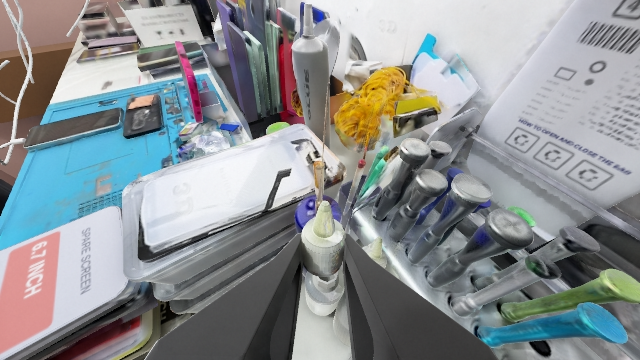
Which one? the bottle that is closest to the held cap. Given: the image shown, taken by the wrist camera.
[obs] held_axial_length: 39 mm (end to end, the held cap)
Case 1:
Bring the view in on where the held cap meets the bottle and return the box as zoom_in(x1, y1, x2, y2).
zoom_in(250, 150, 430, 330)
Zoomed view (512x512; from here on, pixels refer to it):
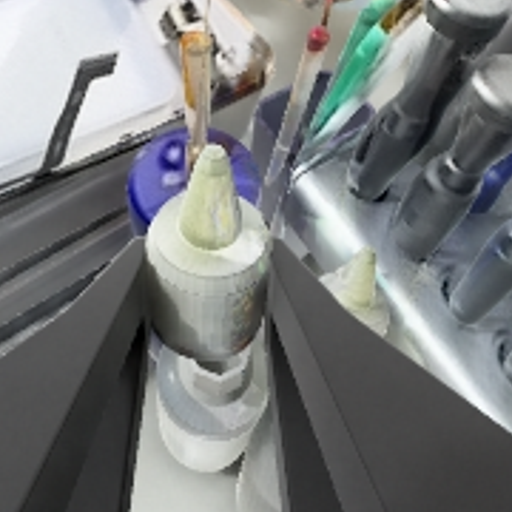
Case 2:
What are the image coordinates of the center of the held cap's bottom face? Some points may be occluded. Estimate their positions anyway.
(204, 308)
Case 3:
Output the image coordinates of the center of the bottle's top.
(217, 345)
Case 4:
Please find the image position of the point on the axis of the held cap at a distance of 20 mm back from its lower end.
(206, 234)
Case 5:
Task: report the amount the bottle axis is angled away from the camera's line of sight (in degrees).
15
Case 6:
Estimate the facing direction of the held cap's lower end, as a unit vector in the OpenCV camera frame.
[-0.01, 0.85, 0.53]
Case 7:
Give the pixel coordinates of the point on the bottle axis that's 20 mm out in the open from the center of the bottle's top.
(219, 321)
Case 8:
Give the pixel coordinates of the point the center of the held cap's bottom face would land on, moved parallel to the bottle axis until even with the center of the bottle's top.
(203, 373)
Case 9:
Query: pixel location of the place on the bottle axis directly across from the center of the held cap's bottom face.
(223, 272)
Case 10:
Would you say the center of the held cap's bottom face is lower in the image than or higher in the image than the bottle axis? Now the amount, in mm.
7 mm lower
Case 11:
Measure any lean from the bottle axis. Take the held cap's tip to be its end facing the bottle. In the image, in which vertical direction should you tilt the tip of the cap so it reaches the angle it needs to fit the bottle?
Up
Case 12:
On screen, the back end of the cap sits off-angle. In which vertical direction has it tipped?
Up
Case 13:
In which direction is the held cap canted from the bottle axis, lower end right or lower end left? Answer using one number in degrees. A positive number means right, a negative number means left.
-1
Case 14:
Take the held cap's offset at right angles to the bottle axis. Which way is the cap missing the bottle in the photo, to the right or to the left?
It's missing it to the left.
